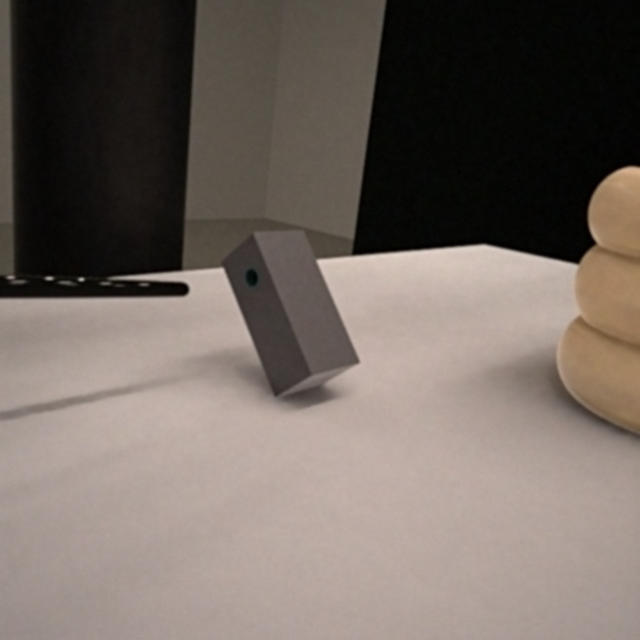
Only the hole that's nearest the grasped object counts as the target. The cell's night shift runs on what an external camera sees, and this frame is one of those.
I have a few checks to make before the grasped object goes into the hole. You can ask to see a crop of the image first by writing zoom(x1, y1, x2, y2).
zoom(110, 150, 310, 350)
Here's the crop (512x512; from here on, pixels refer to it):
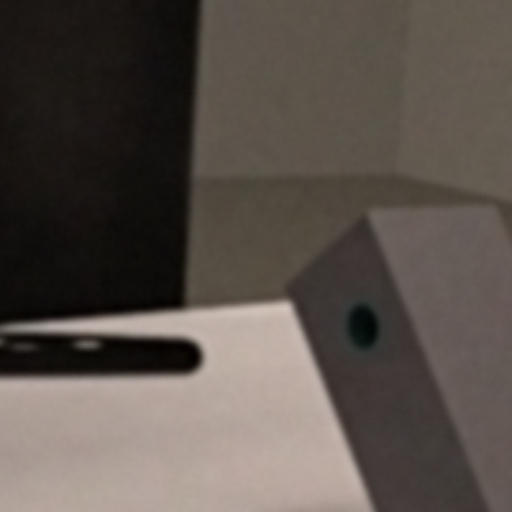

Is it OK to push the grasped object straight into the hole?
No. Swing the grasped object's tail end 6° toward the bottom of the picture, pivoting on its leading end. Shift the grasped object 1.8 mm toward the top of the picture and 2.8 mm toward the viewer. Then push it straight in.

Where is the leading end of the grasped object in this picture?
[200, 357]

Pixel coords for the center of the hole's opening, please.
[362, 327]

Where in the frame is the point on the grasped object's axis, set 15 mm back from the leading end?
[108, 355]

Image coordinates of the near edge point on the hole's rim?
[378, 325]

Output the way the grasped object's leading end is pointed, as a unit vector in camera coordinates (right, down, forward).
[0.67, -0.02, 0.75]

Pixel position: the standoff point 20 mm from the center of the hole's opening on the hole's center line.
[255, 338]

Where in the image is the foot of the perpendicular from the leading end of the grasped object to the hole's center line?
[210, 342]

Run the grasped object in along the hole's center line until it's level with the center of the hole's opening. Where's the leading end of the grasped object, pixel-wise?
[351, 340]

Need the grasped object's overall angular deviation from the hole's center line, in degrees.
6
